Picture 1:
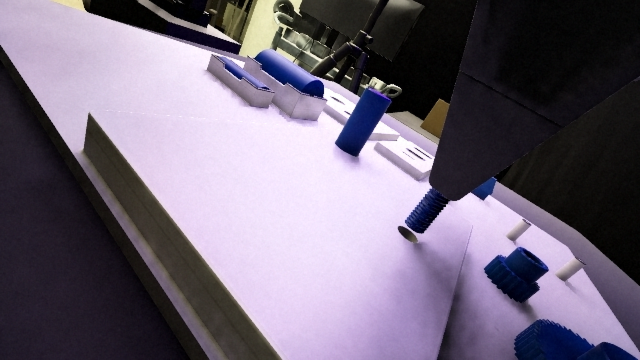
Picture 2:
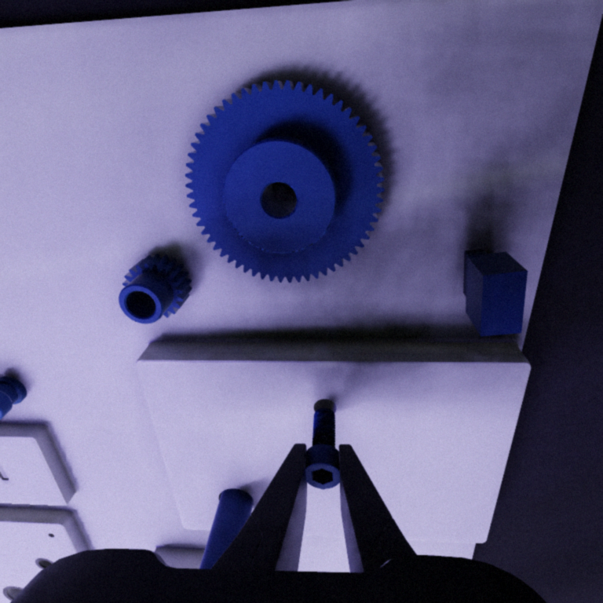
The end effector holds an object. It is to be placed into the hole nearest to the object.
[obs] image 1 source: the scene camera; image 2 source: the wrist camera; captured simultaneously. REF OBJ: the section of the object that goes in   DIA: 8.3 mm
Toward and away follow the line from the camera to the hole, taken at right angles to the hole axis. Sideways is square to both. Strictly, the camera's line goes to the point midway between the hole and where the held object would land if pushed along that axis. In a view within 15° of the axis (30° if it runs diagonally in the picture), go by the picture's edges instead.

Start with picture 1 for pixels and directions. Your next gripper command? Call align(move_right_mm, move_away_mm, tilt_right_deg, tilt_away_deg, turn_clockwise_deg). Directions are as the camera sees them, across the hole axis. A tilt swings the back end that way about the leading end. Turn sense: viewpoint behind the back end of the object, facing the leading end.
align(0.0, -0.2, 0, 0, 0)
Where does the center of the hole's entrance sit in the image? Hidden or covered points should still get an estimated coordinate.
(407, 234)
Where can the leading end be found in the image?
(413, 226)
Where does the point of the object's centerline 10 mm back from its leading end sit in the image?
(429, 207)
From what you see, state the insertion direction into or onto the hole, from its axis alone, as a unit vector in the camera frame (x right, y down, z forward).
[-0.46, 0.79, 0.40]
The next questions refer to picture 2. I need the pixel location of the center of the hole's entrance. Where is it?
(325, 408)
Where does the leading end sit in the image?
(324, 414)
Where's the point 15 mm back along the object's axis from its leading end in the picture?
(323, 444)
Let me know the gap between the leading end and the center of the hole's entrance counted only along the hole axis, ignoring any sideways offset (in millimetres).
3.9 mm
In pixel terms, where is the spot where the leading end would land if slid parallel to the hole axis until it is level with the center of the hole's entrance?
(324, 408)
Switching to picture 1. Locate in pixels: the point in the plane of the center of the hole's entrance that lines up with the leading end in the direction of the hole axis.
(408, 233)
